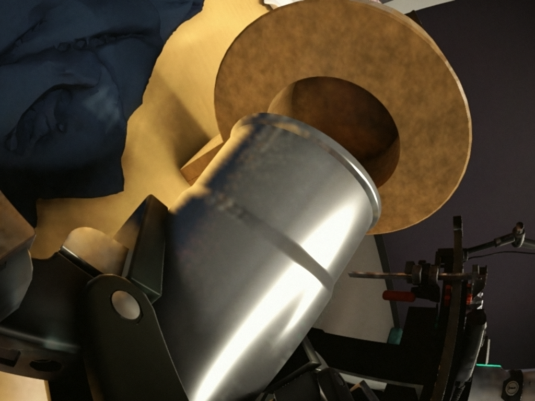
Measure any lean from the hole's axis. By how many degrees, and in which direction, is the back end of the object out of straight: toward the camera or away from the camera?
18°, away from the camera
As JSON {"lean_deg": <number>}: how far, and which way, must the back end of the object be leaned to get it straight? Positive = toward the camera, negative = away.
{"lean_deg": 18}
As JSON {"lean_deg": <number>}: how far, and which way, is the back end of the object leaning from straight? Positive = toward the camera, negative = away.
{"lean_deg": -18}
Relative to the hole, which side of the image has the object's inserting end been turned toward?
Right
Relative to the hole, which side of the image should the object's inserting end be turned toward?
Left
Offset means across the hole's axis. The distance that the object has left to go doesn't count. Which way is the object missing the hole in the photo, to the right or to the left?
It's missing it to the left.
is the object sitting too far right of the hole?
no
